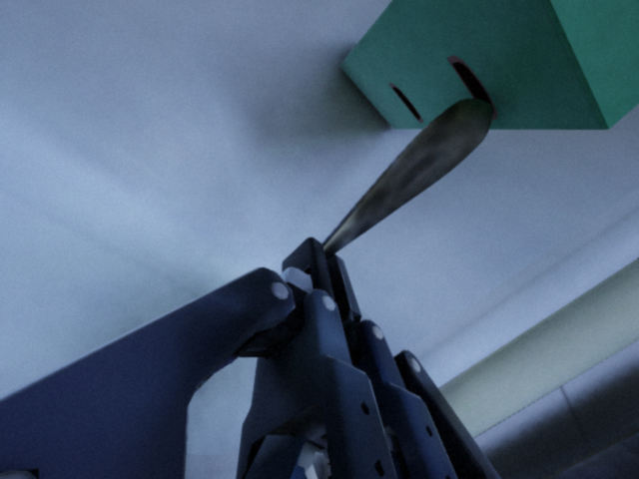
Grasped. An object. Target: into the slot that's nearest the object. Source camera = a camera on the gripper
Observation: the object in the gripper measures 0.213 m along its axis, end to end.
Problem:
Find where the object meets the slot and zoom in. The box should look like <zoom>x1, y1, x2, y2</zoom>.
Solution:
<zoom>330, 0, 560, 230</zoom>
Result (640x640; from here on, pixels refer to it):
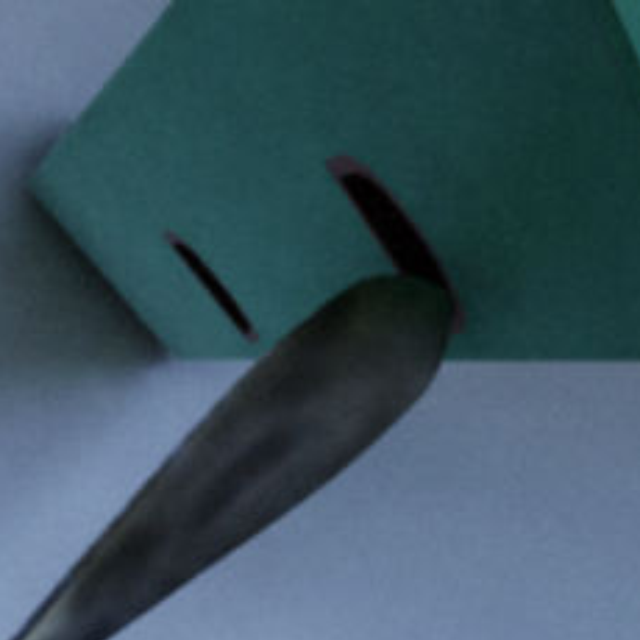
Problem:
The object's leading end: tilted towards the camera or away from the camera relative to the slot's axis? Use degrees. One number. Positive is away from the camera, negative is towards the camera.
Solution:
-4
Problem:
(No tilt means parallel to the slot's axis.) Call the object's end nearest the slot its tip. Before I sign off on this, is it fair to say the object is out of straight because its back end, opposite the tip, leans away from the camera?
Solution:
Yes
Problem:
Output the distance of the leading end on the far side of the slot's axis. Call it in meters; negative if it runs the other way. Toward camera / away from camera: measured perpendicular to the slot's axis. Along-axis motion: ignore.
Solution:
-0.0021
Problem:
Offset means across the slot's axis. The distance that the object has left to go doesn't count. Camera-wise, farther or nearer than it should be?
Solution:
Nearer
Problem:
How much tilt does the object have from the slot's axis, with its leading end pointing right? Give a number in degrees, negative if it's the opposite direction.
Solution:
5
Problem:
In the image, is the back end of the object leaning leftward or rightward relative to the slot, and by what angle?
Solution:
Leftward, 5°
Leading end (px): [445, 293]
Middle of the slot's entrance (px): [405, 248]
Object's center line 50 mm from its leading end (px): [148, 553]
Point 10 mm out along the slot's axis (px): [347, 309]
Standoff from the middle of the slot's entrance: 0.0021 m
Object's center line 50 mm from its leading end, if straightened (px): [167, 572]
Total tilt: 6°
